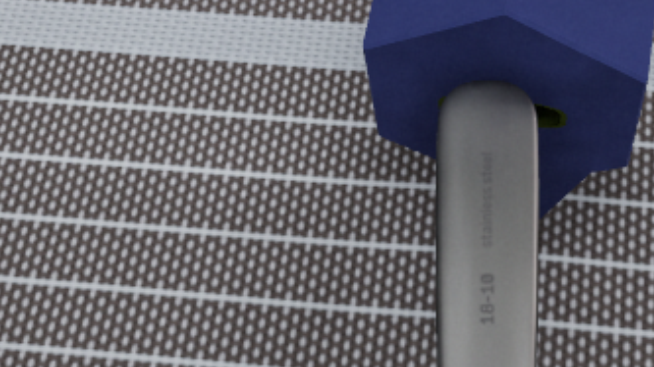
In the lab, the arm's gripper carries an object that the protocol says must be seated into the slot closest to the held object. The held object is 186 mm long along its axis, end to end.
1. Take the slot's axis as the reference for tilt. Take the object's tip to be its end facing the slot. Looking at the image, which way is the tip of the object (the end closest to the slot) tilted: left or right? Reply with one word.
left

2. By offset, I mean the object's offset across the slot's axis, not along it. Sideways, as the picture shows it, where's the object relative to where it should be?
Too far left

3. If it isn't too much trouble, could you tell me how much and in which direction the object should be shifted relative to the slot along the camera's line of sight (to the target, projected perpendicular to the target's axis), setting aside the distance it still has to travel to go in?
6.9 mm away from the camera

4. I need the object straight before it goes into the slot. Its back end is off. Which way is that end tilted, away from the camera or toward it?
Toward the camera.

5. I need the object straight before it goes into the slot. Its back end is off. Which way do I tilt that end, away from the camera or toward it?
Away from the camera.

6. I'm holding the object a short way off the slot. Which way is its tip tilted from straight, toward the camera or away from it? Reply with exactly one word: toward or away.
away
